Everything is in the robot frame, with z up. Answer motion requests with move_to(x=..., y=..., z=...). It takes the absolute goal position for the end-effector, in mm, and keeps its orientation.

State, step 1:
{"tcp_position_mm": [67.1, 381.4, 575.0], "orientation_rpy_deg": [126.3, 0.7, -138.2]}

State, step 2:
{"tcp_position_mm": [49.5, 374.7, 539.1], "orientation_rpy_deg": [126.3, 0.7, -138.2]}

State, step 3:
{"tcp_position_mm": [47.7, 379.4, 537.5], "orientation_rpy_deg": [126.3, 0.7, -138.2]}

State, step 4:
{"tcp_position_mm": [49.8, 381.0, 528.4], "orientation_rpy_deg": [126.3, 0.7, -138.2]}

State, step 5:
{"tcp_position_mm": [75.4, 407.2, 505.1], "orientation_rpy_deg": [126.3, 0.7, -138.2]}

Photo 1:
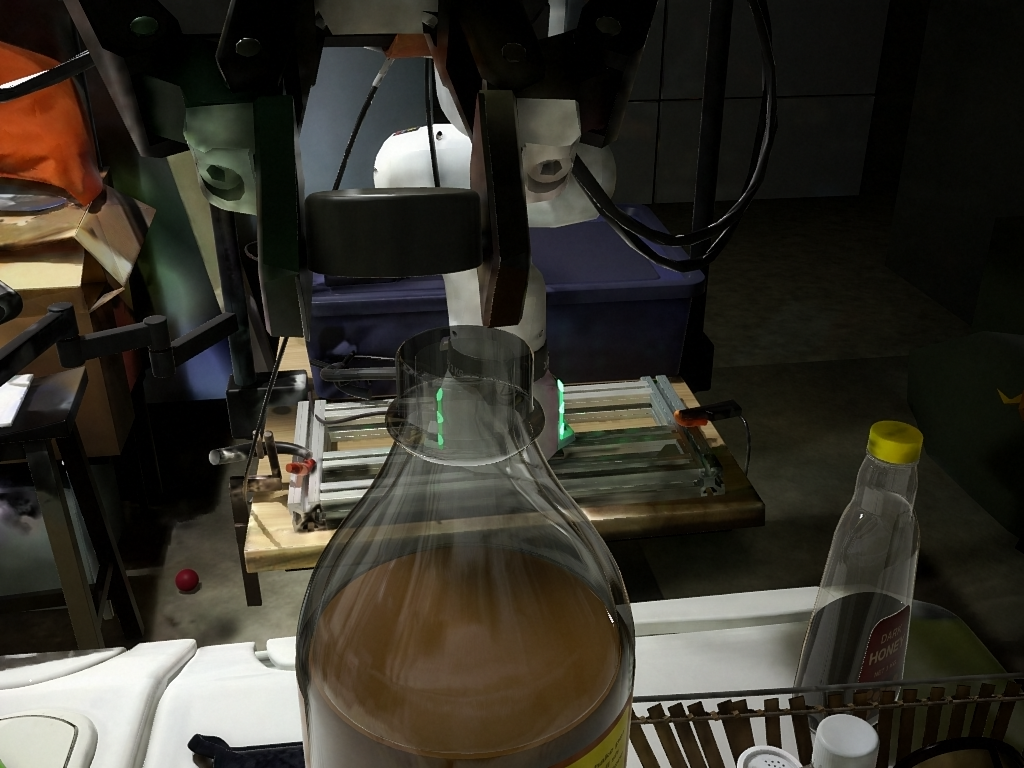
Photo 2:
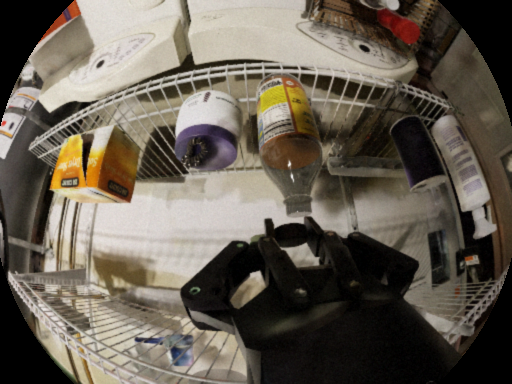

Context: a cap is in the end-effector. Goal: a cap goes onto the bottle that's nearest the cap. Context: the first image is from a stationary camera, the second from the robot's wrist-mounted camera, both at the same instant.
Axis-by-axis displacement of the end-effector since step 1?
[8.3, 25.8, -69.9]

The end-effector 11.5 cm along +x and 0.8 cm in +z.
move_to(x=190.4, y=407.2, z=513.1)

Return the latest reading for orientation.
[126.3, 0.7, -138.2]

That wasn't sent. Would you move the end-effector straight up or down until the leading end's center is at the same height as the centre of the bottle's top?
move_to(x=75.4, y=407.2, z=490.6)
